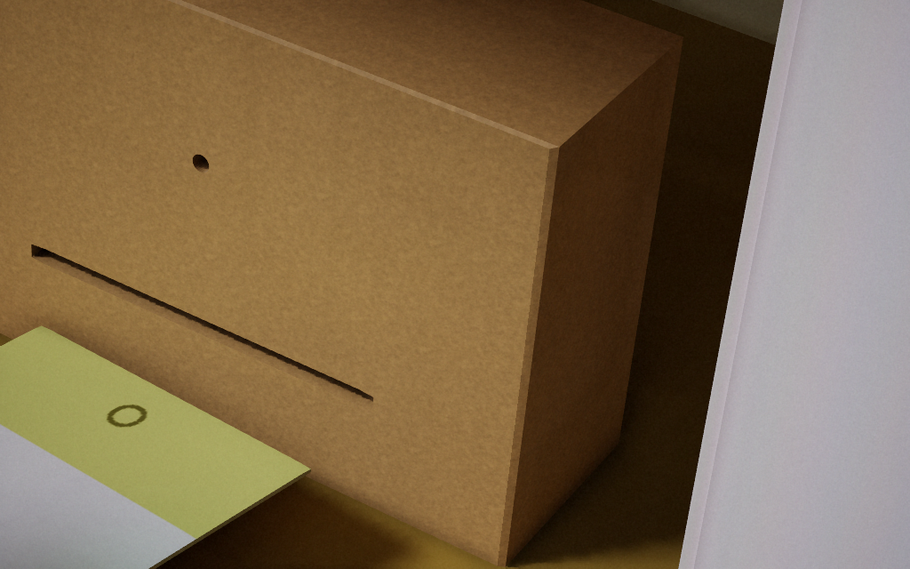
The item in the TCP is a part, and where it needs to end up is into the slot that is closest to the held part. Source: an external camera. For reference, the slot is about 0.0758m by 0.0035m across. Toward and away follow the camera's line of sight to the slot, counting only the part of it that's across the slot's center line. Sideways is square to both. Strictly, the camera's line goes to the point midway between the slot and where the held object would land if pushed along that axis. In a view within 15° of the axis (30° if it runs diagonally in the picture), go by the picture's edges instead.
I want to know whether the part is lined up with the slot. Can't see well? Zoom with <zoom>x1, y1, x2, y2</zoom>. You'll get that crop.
<zoom>0, 19, 550, 569</zoom>
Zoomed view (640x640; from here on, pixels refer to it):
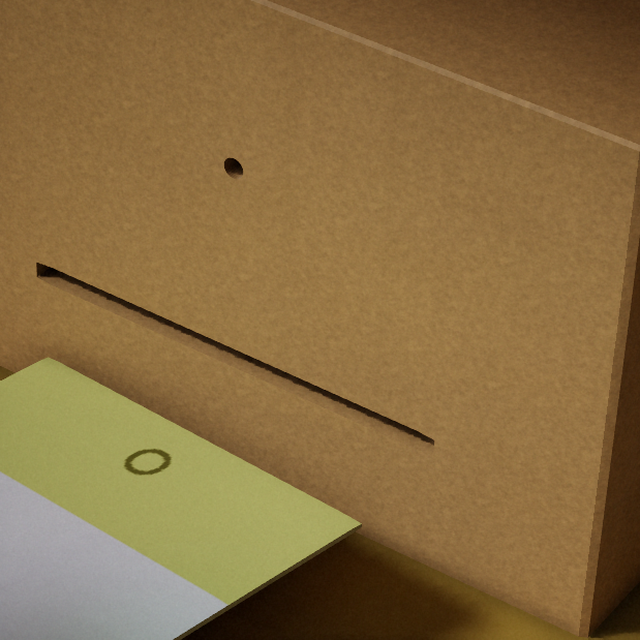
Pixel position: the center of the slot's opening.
(228, 355)
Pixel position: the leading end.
(197, 437)
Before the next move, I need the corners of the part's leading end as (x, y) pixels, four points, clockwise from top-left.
(57, 360), (350, 515), (350, 521), (58, 365)
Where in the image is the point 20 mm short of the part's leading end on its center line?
(96, 496)
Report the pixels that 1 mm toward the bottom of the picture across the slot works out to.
6.4
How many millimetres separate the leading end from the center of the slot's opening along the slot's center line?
10 mm
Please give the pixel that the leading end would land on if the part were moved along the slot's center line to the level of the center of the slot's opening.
(235, 405)
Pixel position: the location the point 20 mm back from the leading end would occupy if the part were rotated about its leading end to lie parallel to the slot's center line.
(117, 504)
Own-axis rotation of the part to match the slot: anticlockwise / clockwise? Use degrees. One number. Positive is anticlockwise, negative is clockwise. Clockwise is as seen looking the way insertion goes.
-9
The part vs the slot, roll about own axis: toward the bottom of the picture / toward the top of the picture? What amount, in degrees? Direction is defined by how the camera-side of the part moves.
Up, 9°
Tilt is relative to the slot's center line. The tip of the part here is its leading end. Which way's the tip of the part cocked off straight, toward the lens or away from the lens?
Toward
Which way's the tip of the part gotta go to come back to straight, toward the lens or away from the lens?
Away
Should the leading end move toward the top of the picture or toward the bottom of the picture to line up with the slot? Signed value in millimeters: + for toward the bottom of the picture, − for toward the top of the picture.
-7
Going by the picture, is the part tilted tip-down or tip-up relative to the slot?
tip-down
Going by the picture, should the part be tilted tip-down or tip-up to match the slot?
tip-up
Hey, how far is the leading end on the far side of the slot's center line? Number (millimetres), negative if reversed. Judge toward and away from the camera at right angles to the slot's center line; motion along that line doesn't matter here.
6
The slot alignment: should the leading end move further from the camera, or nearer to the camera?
Nearer
